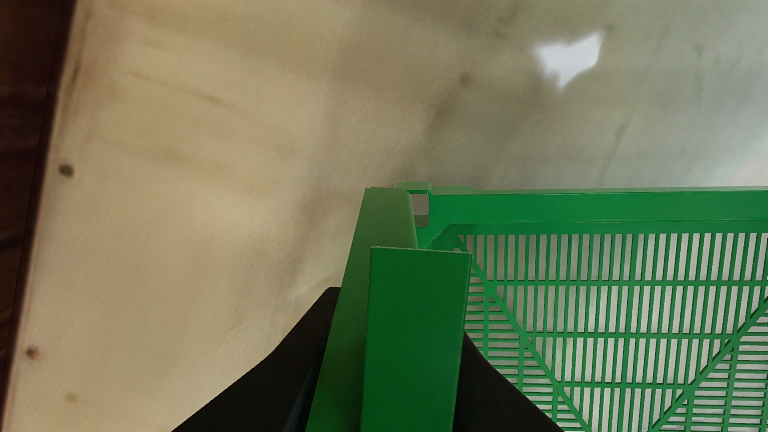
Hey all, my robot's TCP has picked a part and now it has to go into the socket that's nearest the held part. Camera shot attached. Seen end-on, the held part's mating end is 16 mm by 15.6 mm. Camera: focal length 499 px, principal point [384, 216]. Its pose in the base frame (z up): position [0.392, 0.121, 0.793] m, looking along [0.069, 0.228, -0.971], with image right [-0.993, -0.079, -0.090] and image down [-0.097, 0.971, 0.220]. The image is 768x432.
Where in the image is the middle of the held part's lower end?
[387, 204]

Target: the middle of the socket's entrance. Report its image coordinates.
[411, 210]

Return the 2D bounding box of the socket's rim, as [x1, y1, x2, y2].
[393, 192, 429, 227]

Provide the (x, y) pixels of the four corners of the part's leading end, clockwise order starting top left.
[370, 186], [406, 188], [403, 223], [368, 220]

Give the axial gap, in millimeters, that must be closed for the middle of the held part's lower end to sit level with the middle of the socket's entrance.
Can't tell exactly when looking along the axis: roughly 0 to 19 mm. A side view would help.

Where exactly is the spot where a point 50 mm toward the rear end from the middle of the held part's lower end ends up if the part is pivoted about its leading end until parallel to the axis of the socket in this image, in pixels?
[375, 233]

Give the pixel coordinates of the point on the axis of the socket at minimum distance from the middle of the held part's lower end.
[410, 215]

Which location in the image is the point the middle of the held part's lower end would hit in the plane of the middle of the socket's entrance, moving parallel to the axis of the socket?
[389, 200]

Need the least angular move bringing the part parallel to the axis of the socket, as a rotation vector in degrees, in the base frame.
[3, 4, 0]

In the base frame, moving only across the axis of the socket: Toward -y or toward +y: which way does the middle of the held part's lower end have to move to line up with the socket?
+y

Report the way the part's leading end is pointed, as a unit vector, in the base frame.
[0.08, -0.04, -1.00]

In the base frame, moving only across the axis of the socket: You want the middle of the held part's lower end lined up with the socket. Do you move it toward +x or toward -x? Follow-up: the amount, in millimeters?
-x, 10.7 mm

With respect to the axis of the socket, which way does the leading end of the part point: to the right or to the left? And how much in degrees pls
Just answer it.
Left, 4 degrees

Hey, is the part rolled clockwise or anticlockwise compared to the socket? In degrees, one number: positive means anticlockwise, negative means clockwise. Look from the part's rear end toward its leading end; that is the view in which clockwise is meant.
-6

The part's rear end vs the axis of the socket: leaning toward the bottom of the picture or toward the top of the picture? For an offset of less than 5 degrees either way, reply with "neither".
neither

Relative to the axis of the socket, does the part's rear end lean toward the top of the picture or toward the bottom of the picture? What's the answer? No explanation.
Down

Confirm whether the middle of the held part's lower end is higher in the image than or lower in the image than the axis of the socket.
Higher

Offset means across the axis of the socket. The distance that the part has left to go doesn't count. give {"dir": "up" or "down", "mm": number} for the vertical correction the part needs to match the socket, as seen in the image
{"dir": "down", "mm": 4.7}

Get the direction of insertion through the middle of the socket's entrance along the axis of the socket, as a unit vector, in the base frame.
[0.00, 0.00, -1.00]
